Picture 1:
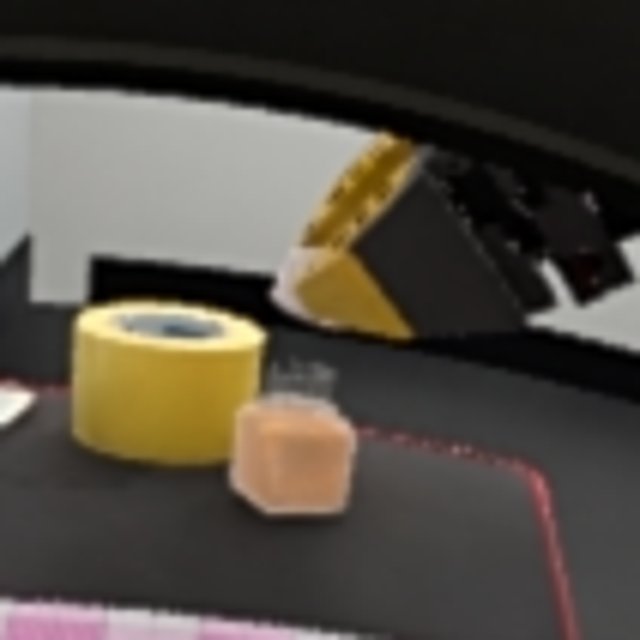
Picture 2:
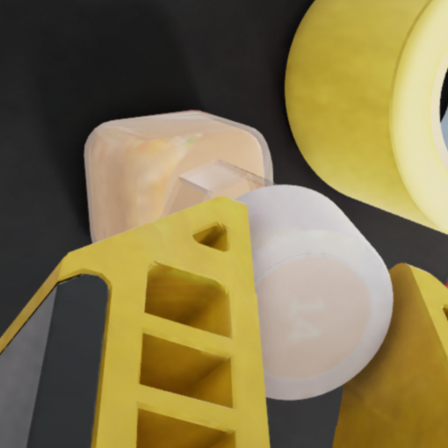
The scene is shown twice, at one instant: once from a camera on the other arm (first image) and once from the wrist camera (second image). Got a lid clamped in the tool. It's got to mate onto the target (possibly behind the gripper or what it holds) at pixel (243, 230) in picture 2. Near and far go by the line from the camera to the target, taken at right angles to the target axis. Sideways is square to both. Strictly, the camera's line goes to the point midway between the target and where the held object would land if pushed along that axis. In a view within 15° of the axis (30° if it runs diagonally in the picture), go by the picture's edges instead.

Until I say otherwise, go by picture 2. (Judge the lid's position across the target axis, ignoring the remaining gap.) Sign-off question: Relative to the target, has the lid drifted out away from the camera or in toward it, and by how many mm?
In toward the camera, 6.9 mm

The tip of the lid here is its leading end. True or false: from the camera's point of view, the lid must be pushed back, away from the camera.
True

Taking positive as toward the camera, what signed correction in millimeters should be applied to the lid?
-6.9 mm

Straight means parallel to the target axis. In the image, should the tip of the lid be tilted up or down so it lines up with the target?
down

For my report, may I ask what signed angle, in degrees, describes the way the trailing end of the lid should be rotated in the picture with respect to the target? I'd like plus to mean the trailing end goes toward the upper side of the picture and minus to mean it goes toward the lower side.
+14°

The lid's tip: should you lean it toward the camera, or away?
toward
